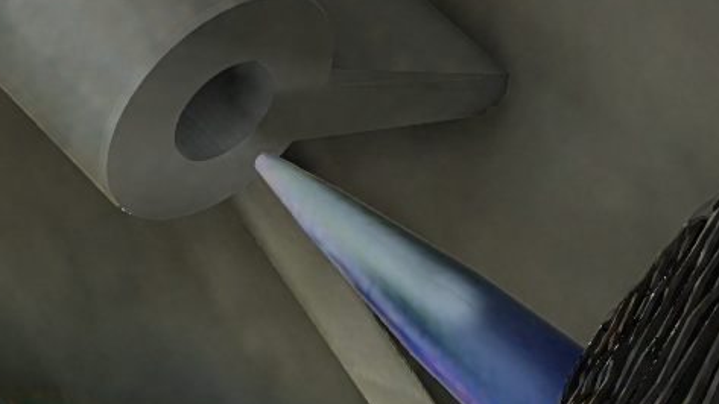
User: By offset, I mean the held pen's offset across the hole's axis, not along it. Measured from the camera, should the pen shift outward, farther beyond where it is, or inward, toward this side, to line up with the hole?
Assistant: Outward

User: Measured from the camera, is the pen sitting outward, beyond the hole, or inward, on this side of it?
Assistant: Inward

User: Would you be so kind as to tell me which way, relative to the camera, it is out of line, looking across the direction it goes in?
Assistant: Toward the camera

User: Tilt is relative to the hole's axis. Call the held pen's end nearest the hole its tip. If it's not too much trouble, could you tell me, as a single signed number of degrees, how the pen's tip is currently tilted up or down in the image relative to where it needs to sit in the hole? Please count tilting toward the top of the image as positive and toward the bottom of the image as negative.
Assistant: -3.9°
